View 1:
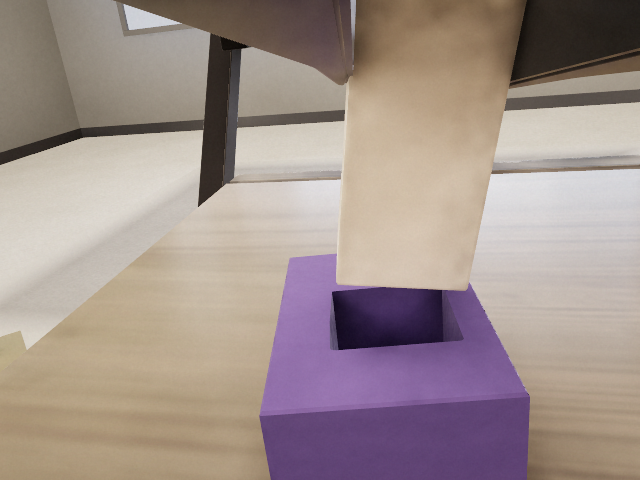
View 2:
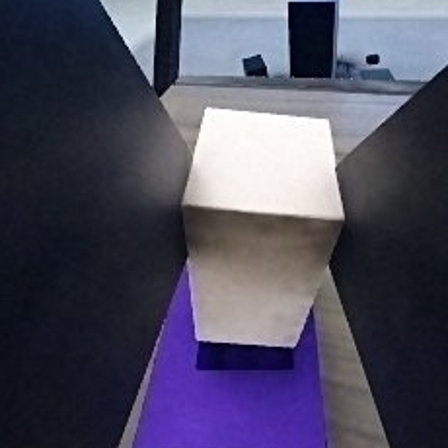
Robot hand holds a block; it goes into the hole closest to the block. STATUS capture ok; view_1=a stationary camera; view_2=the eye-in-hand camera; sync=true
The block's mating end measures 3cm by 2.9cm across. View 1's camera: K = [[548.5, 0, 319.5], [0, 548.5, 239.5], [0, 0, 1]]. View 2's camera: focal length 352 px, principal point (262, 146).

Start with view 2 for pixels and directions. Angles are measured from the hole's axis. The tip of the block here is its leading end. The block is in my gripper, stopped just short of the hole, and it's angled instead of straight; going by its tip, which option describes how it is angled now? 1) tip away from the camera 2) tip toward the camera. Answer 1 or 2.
1
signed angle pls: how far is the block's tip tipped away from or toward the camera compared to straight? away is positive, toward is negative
+9.0°
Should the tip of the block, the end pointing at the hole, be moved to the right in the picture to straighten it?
Yes
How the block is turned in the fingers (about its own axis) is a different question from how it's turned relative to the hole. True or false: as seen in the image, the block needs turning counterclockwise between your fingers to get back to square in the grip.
True
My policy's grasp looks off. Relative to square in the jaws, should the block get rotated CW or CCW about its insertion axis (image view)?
CCW
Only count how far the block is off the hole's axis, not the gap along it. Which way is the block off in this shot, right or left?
It's off to the right.
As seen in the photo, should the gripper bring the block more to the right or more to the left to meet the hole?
It should bring it more to the left.
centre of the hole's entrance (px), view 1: (390, 313)
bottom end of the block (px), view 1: (396, 258)
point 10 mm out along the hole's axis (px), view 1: (388, 277)
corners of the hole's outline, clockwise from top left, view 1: (330, 291), (441, 282), (465, 340), (329, 350)
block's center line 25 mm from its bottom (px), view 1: (410, 161)
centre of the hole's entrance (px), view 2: (246, 322)
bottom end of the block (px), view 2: (249, 296)
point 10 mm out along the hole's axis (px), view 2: (243, 306)
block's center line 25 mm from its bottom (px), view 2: (256, 255)
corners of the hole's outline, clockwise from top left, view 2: (208, 284), (290, 282), (294, 369), (194, 370)
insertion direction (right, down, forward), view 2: [0.07, 0.82, 0.57]
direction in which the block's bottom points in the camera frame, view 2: [-0.10, 0.74, 0.66]
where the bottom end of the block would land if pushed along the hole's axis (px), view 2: (253, 322)
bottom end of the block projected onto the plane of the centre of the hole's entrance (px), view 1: (399, 312)
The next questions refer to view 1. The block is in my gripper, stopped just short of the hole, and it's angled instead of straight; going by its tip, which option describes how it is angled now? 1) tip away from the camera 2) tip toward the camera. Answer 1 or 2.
1
